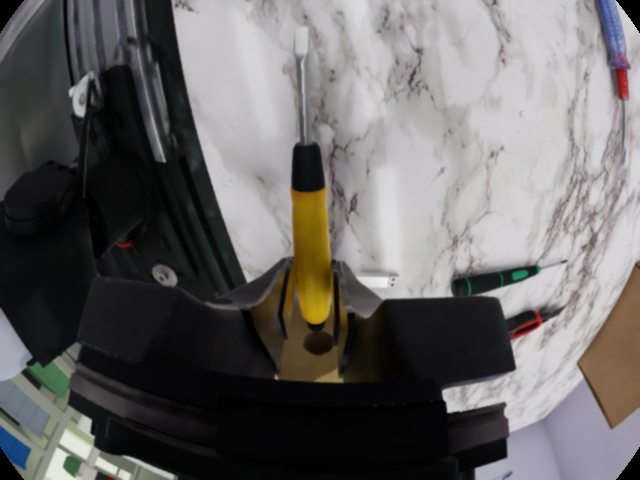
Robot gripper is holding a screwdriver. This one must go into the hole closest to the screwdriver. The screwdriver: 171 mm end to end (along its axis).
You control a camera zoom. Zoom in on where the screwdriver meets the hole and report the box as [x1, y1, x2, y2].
[210, 200, 370, 360]
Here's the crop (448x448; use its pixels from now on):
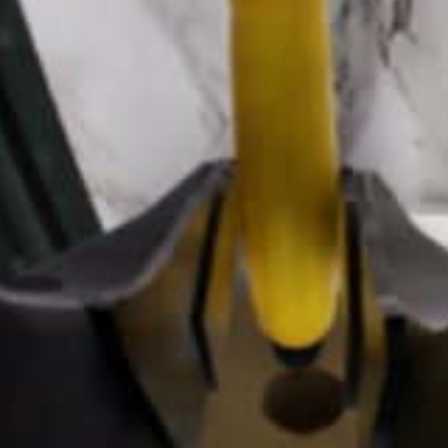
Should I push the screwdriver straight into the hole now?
No. Tilt the screwdriver's tail end 5° away from the camera, pivoting on its leading end. Then guide it straight in.
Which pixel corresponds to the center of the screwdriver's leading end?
x=298, y=356
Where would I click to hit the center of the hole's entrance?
x=304, y=399
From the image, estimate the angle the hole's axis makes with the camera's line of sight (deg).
38°
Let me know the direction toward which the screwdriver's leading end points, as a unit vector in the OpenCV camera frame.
[0.03, 0.82, 0.57]
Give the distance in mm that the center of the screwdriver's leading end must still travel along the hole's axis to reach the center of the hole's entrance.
17.0 mm
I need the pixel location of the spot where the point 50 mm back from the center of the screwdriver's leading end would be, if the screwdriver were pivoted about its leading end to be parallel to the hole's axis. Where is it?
x=279, y=195
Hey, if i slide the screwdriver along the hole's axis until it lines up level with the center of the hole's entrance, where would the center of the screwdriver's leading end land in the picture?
x=303, y=398
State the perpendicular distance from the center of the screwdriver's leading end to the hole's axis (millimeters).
0.4 mm
